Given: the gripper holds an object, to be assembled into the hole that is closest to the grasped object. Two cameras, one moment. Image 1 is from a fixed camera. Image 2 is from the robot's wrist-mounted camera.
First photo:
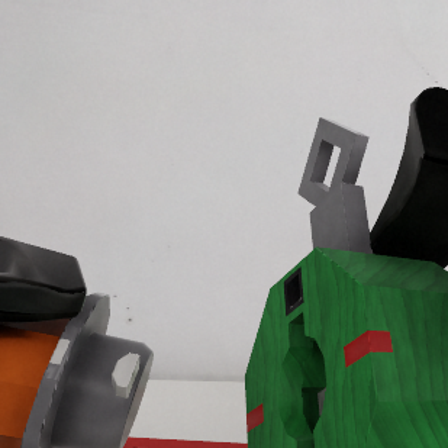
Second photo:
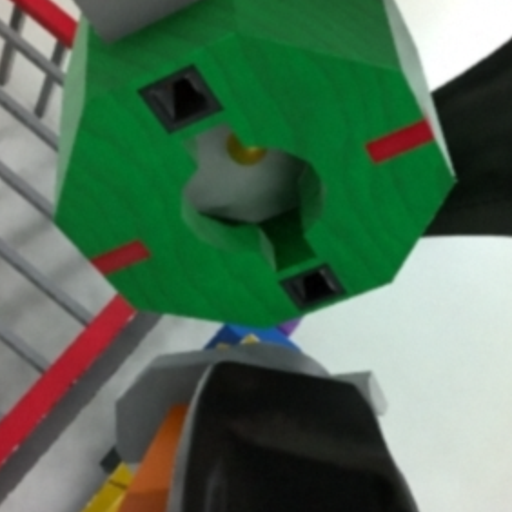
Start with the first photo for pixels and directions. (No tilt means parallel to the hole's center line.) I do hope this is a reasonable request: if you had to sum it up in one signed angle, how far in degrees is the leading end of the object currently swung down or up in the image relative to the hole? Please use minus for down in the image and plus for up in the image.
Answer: -12°

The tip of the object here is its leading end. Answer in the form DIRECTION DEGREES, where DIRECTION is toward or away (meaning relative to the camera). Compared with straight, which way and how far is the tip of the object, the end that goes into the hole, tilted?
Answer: toward 22

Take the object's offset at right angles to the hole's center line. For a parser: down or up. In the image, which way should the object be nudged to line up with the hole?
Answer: up

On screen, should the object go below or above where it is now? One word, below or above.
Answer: above
